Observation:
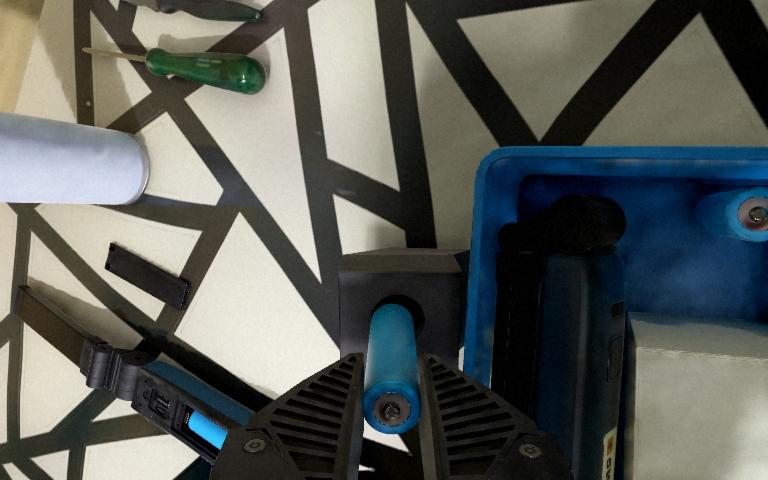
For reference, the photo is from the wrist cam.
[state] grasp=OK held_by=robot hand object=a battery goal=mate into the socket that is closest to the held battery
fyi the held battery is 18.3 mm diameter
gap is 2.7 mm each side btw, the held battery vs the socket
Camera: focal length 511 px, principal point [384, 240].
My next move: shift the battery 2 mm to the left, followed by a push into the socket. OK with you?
Not yet. That move goes the wrong way. Move the battery 2 mm to the right. Then push it straight in.
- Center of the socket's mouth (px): [397, 320]
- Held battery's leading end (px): [392, 323]
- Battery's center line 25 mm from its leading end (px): [391, 348]
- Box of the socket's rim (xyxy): [370, 294, 424, 345]
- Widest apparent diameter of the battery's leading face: 43 px
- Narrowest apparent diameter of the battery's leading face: 39 px
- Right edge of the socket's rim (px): [424, 319]
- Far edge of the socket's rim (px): [399, 346]
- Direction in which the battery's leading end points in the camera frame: [0.02, -0.24, 0.97]
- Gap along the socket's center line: 1 mm
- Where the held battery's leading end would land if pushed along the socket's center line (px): [392, 321]
